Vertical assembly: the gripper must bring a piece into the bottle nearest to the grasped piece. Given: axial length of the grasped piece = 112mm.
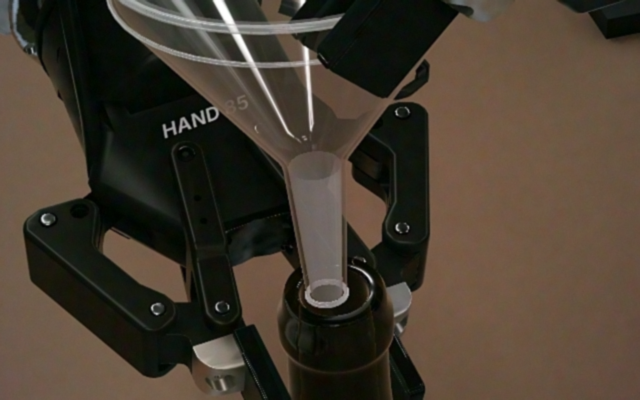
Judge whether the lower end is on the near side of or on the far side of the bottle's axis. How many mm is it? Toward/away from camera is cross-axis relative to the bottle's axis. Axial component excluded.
6.5 mm to the near side

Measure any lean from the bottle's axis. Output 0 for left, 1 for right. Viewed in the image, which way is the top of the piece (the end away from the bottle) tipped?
0

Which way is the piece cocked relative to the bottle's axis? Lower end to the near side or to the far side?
Near side

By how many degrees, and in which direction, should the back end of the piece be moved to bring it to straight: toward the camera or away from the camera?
7°, toward the camera

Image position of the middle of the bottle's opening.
(333, 289)

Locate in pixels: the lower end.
(327, 295)

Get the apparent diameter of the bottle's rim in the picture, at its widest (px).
72

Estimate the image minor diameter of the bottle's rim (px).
50

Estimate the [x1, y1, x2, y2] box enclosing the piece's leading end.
[304, 282, 349, 309]

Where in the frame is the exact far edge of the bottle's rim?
(332, 264)

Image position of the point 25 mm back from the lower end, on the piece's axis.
(319, 220)

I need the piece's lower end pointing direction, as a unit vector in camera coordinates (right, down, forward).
[0.08, 0.83, 0.55]

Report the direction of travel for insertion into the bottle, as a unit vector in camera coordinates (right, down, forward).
[0.04, 0.75, 0.66]

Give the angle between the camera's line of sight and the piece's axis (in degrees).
54

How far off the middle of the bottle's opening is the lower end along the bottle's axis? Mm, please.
4.0 mm
